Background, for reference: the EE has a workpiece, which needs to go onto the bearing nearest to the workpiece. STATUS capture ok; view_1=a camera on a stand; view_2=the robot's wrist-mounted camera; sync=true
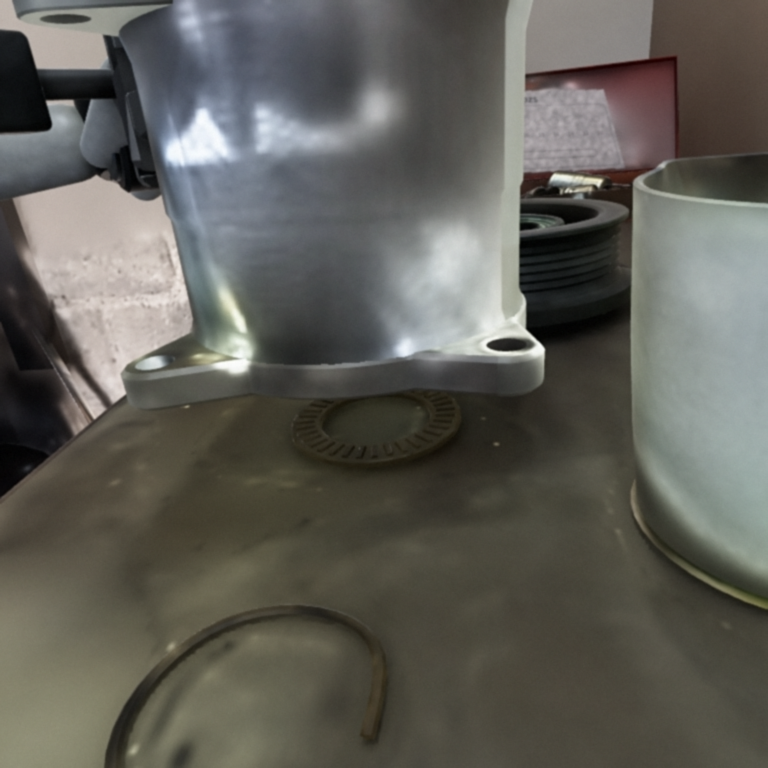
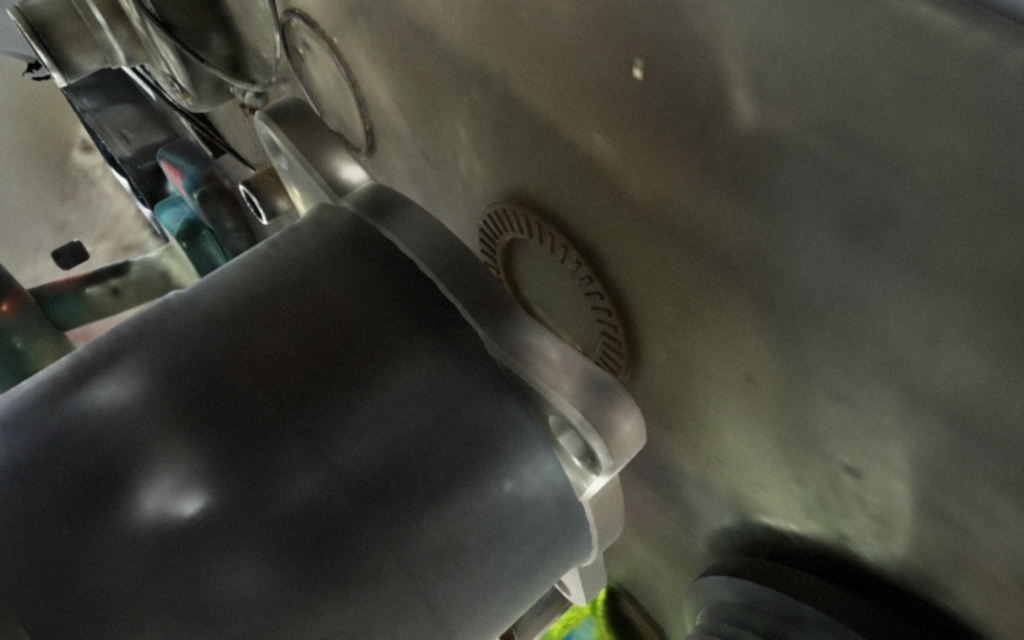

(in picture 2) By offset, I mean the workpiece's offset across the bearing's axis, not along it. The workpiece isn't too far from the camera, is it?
No, it isn't.
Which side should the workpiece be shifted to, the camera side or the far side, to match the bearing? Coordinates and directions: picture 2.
The far side, 3.0 mm.
